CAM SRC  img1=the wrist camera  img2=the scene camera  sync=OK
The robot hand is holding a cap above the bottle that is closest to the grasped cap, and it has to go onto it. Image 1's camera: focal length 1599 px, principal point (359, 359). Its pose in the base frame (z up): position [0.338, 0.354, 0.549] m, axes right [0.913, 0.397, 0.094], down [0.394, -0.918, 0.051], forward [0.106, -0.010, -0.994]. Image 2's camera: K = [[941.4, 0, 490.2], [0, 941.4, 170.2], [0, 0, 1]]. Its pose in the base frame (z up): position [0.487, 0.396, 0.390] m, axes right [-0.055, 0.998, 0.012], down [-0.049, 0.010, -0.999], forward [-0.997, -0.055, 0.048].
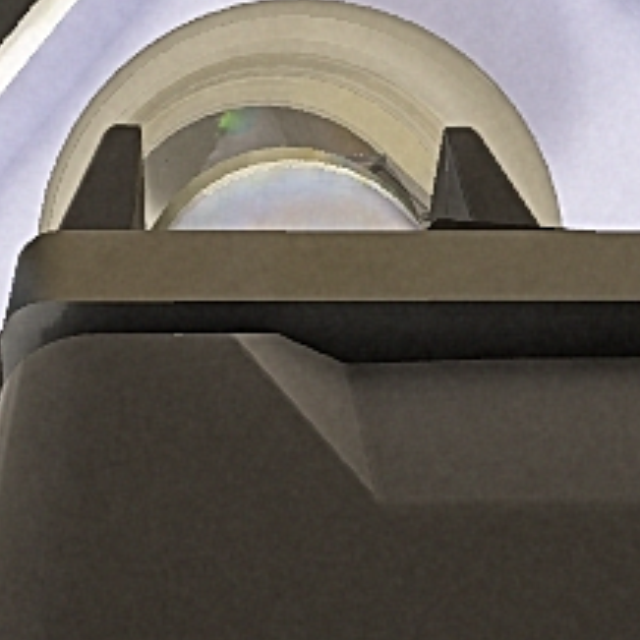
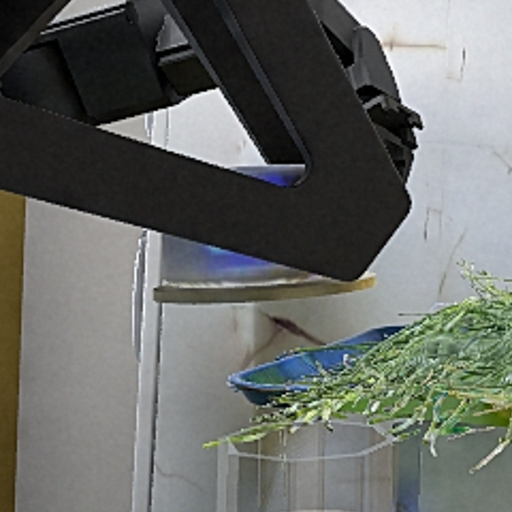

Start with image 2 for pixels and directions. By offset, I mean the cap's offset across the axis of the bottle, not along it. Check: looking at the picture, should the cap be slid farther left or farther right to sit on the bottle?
Farther right

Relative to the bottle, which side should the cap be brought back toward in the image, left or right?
Right
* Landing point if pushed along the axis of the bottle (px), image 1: (279, 298)
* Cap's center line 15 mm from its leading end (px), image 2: (263, 191)

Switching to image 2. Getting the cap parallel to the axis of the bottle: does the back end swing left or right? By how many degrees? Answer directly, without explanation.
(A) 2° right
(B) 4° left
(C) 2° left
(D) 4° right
D

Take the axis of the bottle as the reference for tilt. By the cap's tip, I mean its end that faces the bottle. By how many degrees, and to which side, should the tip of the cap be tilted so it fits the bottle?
4° to the left
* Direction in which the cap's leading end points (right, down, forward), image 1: [-0.09, -0.12, 0.99]
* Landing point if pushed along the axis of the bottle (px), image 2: (264, 428)
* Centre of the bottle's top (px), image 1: (349, 255)
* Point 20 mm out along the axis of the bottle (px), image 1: (365, 253)

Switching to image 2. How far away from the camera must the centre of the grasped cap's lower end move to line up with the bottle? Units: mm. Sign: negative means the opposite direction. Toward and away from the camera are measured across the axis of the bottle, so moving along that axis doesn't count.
-7.6

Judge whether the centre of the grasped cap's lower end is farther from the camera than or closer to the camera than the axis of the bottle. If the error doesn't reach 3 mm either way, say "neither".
Farther
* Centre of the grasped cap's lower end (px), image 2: (267, 290)
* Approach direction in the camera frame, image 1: [-0.09, -0.05, 0.99]
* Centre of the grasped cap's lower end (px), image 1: (288, 301)
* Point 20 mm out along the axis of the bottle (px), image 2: (311, 298)
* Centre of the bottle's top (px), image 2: (308, 438)
